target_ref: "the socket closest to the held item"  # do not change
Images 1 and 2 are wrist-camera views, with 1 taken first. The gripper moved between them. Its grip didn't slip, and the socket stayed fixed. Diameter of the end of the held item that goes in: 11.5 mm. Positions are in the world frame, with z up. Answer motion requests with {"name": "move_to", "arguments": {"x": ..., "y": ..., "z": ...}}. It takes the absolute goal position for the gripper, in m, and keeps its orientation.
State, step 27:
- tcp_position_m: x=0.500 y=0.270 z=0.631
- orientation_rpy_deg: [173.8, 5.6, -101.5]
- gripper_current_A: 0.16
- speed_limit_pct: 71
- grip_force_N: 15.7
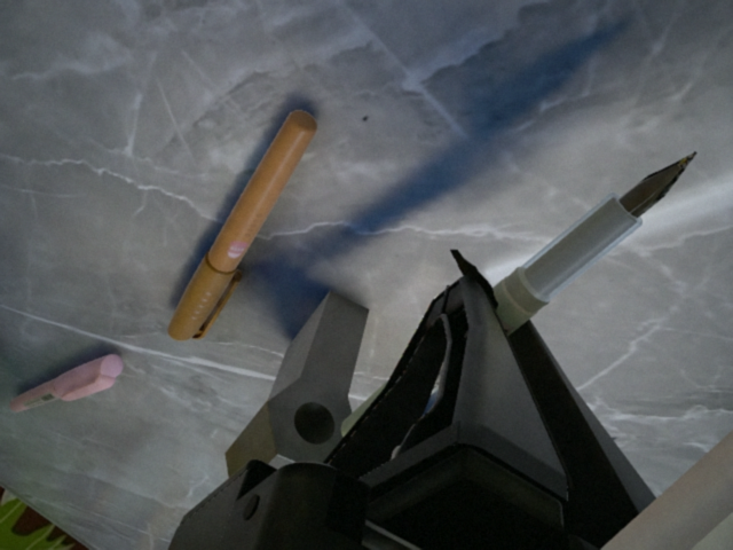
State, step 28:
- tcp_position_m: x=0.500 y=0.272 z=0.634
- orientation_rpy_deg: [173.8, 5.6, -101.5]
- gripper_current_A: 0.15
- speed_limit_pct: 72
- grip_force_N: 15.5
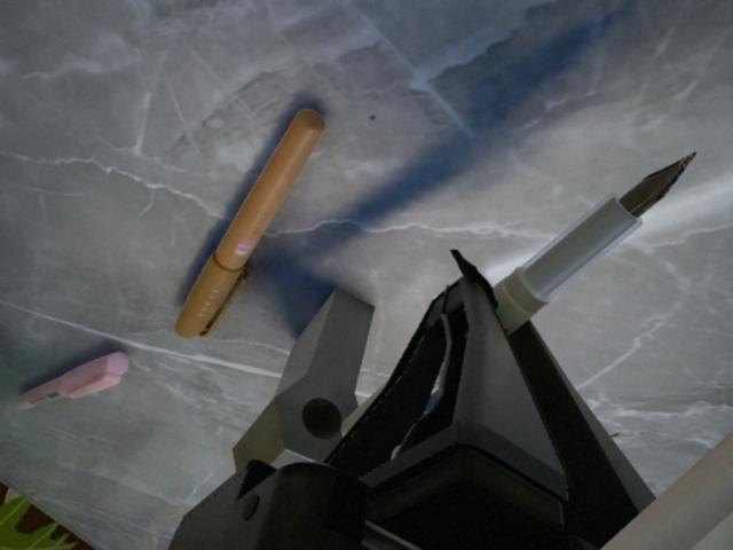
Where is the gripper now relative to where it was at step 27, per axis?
x=0.000 y=0.002 z=0.003
